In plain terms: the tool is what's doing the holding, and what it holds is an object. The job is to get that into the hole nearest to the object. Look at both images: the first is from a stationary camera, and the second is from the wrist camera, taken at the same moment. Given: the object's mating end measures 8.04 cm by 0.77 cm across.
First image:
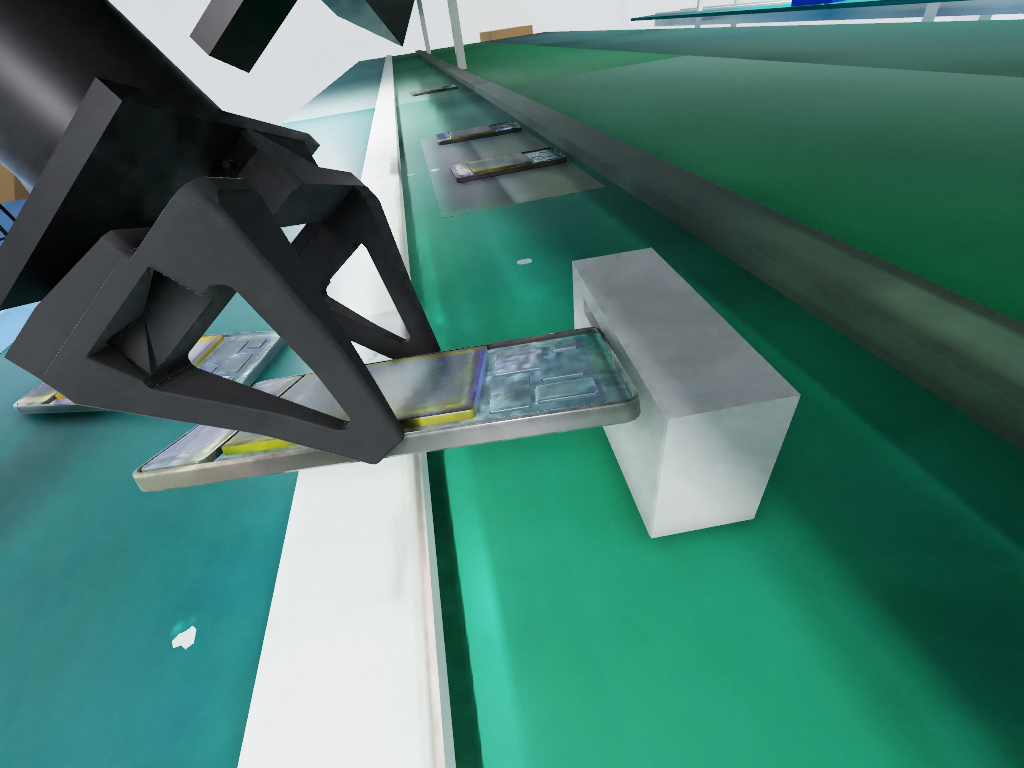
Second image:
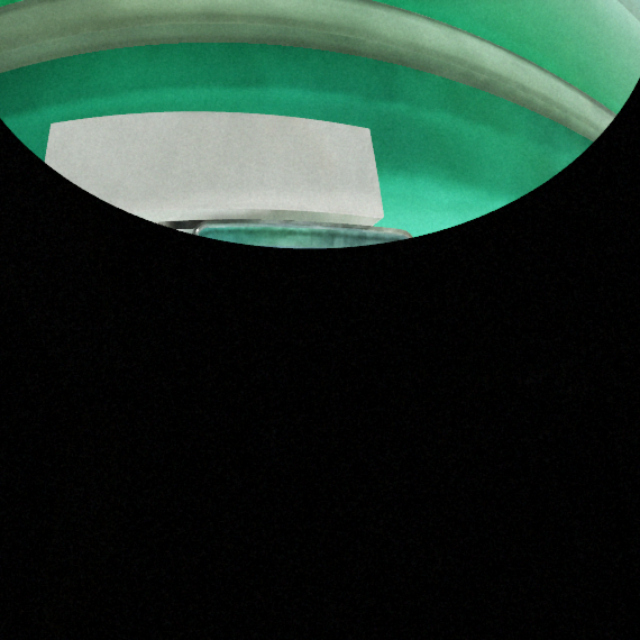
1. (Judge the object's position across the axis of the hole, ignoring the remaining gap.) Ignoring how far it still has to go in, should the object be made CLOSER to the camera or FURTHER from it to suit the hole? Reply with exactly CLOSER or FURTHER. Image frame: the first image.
FURTHER

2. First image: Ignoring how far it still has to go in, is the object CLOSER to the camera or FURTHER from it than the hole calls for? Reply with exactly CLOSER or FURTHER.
CLOSER

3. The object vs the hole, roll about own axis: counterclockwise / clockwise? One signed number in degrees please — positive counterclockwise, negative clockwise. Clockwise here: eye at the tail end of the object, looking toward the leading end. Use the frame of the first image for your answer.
+16

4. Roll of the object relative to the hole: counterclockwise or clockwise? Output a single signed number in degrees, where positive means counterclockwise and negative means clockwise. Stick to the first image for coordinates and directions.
+16

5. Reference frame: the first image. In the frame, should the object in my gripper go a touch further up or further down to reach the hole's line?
up

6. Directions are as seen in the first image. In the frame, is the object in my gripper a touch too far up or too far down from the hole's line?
down

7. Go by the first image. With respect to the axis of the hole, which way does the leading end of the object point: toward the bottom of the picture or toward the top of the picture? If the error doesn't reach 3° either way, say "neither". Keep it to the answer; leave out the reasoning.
neither

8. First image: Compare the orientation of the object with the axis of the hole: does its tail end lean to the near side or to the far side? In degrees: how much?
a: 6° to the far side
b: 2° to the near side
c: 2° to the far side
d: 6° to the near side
a

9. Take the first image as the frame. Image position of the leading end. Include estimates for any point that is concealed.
[617, 363]

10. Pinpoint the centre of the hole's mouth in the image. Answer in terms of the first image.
[606, 347]

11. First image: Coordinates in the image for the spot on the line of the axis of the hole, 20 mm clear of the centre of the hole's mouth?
[563, 355]

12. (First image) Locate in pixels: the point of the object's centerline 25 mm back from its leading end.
[551, 373]

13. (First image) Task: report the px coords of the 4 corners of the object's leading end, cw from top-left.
[599, 326], [642, 396], [643, 419], [601, 342]

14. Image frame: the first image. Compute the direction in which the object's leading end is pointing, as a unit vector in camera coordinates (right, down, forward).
[0.99, -0.15, -0.08]

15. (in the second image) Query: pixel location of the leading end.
[304, 224]

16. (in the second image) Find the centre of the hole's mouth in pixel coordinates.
[216, 223]

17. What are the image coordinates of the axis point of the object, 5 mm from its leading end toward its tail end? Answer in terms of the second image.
[304, 236]

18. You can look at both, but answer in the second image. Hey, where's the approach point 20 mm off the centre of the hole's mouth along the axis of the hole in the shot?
[219, 272]

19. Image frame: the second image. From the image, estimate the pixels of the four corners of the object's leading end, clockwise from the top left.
[197, 220], [411, 229], [405, 236], [201, 227]

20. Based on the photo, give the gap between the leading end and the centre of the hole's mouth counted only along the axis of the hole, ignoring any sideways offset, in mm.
5.4

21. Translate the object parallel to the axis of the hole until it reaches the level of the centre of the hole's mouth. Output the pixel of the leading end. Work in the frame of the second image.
[303, 210]

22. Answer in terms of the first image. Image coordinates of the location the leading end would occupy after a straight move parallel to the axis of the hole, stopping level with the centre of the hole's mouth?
[631, 361]

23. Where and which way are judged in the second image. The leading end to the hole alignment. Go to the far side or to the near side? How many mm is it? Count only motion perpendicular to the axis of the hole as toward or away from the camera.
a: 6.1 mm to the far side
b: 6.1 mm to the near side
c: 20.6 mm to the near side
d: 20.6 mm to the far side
a

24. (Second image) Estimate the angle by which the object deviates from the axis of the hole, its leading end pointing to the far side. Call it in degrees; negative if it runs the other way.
-1
